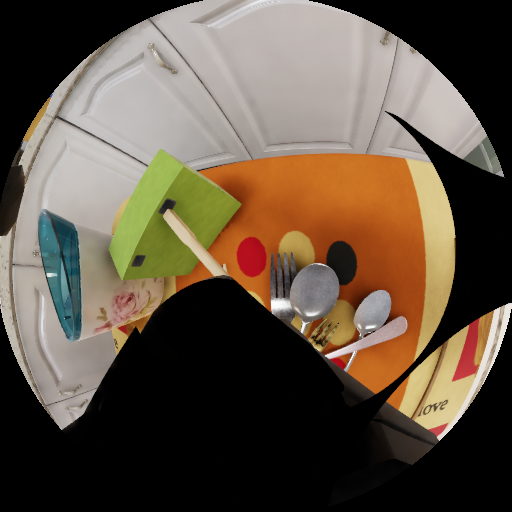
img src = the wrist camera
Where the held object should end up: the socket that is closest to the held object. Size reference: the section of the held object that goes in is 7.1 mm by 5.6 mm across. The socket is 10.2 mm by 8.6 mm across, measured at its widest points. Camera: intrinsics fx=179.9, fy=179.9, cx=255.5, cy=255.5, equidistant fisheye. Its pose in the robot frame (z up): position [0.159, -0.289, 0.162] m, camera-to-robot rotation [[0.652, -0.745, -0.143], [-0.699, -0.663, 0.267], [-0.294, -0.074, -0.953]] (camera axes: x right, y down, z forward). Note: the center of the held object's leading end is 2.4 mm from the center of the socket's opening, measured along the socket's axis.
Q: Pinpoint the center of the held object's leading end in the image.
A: [167, 212]
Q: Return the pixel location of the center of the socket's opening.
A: [167, 207]
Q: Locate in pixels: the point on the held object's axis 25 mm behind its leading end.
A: [187, 236]
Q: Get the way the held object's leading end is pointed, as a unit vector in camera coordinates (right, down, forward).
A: [-0.70, -0.66, 0.26]
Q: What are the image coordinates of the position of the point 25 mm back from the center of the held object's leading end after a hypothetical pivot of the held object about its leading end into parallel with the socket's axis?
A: [186, 236]
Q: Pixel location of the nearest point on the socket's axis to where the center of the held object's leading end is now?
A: [169, 209]
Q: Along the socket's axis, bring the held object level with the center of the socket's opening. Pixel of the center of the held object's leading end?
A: [165, 211]
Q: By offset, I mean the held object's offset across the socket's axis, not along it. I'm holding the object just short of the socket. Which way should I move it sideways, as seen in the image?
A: Right.
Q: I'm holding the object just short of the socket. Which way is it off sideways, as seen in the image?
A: Left.
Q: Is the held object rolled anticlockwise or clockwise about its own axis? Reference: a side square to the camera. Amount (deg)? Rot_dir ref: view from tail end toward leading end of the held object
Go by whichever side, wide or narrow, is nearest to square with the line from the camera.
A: Hard to tell from this view: somewhere between 2.0 degrees anticlockwise and 33.0 degrees anticlockwise. A closer look or another angle would help.
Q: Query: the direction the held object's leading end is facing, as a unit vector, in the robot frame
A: [0.00, 1.00, 0.01]
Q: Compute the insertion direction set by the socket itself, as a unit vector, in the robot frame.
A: [0.00, 1.00, 0.00]
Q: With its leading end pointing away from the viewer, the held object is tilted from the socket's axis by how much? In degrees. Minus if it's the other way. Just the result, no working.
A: -0.4
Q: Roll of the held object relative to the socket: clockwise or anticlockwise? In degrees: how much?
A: Unclear from this view: probably between 20.0 degrees clockwise and 12.0 degrees anticlockwise. A closer look or another angle would help.
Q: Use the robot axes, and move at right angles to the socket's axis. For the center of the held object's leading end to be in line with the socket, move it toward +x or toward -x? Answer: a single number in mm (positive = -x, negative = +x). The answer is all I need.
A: -2.9
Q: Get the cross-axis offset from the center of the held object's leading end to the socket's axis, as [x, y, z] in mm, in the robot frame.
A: [2.9, 0.0, 0.9]
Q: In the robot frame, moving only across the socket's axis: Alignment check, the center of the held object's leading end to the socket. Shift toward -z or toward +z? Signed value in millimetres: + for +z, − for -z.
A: 0.9
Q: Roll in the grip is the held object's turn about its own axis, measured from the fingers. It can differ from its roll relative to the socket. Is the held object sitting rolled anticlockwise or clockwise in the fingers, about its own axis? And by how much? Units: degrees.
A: Unclear from this view: probably between 12.0 degrees clockwise and 20.0 degrees anticlockwise. A closer look or another angle would help.
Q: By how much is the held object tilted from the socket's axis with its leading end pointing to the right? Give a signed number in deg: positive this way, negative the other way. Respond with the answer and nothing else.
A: -0.2
